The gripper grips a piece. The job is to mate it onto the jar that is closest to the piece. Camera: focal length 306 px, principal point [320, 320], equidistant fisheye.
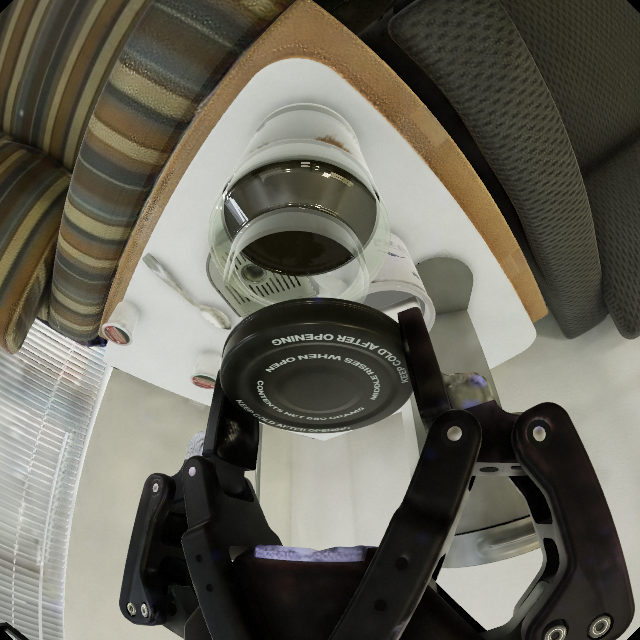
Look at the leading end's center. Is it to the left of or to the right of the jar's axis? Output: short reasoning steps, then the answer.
Leading end at [318, 370], jar at [296, 288]
Gap along the axis ≈ 35.3 mm
Pushed straight on, it lands at [317, 298]
Its miss has a component of 21.1 px to the right
Scale that way ≈ 2.4 px/mm
Offset = 21.1 / 2.4 = 8.8 mm
=> Right
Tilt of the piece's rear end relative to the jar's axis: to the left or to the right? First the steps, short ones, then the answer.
Leading end at [318, 370]
10 mm back along its center line: [318, 394]
If it were straight, that would be at [319, 395]
The difference has a component of 0.8 px to the left
At about 3.02 px/mm, that's 0.8 / 3.02 = 0.3 mm
Its rear end leans asin(0.3 / 10) = 2° that way, so its leading end points to the right
=> Left
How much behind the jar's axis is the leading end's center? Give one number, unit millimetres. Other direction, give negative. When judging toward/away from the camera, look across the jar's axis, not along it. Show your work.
Leading end at [318, 370], jar at [296, 288]
Gap along the axis ≈ 35.3 mm
Pushed straight on, it lands at [317, 298]
Its miss has a component of 9.5 px away from the viewer
Scale that way ≈ 1.72 px/mm
Offset = 9.5 / 1.72 = 5.5 mm
=> 5.5
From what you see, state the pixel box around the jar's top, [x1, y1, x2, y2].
[223, 225, 369, 333]
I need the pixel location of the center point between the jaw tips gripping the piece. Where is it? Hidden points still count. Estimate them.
[317, 341]
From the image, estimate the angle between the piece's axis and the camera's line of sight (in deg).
54
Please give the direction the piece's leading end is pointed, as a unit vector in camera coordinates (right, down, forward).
[0.00, -0.70, 0.71]
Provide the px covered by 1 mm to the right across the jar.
2.4
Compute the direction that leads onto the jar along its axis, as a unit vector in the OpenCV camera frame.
[-0.02, -0.76, 0.65]
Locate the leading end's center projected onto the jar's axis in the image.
[293, 361]
